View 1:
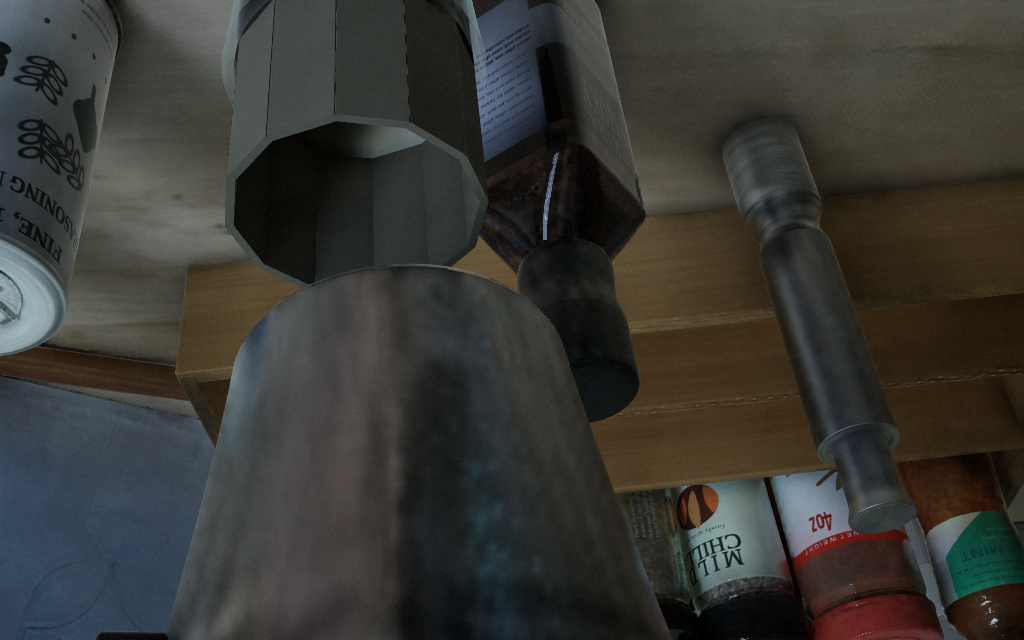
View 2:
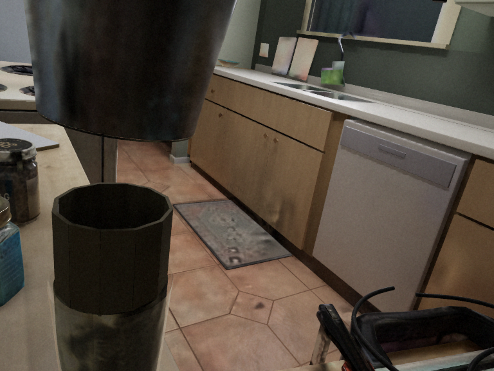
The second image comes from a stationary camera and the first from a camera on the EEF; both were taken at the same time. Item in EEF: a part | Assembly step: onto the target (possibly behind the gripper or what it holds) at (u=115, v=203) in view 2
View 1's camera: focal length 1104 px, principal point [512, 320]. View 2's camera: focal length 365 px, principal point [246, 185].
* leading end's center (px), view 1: [402, 381]
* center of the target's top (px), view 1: [357, 214]
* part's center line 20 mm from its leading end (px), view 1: [407, 498]
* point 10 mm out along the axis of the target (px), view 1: [357, 260]
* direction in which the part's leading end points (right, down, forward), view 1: [-0.10, -0.74, 0.67]
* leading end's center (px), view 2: [121, 120]
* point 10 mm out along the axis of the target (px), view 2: [116, 178]
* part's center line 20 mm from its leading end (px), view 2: [128, 57]
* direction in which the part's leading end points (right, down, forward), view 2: [-0.22, 0.92, 0.32]
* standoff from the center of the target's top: 33 mm
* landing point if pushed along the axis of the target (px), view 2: [118, 210]
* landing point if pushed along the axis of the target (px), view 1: [395, 214]
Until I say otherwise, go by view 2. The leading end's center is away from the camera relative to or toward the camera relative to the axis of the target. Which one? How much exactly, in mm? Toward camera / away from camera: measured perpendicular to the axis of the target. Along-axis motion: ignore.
6 mm toward
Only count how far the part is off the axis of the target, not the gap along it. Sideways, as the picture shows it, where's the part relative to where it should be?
Too far right
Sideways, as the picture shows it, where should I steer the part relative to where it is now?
Further left
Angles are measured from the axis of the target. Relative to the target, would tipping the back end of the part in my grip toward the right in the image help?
No
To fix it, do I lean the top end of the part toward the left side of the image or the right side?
Left side
